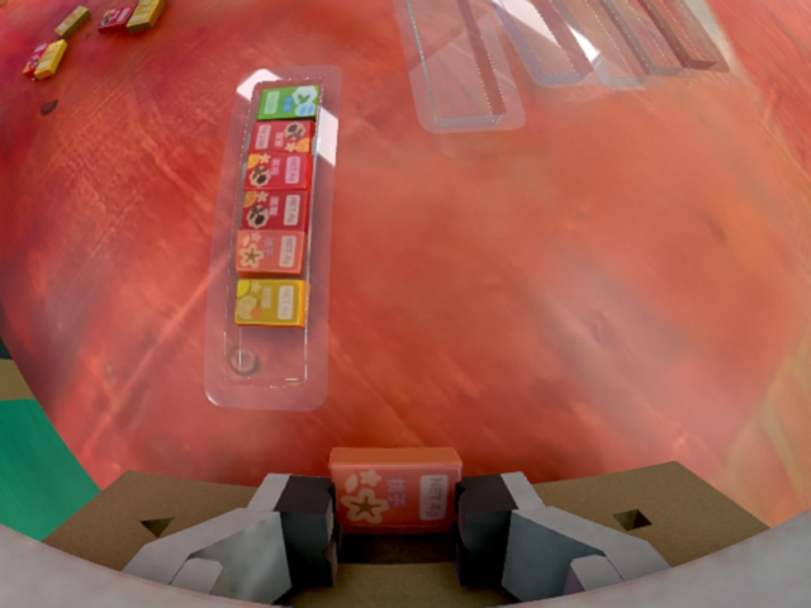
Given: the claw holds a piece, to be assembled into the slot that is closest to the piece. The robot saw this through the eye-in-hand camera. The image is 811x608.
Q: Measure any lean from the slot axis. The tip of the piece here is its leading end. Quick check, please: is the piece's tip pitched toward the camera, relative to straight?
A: No

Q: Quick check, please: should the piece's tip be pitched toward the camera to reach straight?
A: Yes

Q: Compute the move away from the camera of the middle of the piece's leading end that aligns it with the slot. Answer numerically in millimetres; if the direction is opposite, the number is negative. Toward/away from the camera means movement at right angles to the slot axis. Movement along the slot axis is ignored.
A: -0.2

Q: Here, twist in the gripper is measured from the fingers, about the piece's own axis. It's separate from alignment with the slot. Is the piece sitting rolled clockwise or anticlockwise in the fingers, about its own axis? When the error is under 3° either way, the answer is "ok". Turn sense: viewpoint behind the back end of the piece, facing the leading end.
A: ok

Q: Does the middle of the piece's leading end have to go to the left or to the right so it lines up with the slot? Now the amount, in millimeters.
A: left, 0.2 mm

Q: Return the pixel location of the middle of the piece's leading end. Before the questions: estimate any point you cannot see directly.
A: (395, 521)

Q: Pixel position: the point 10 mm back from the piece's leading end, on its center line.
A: (395, 486)

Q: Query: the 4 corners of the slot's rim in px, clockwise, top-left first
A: (329, 532), (459, 531), (467, 561), (323, 562)

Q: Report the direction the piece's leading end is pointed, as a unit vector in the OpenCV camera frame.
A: [0.00, 0.98, 0.19]

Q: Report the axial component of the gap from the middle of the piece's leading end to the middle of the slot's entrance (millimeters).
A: 7.7 mm

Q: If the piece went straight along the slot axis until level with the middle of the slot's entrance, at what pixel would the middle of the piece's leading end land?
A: (396, 547)

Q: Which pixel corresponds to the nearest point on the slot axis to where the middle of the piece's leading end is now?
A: (394, 522)
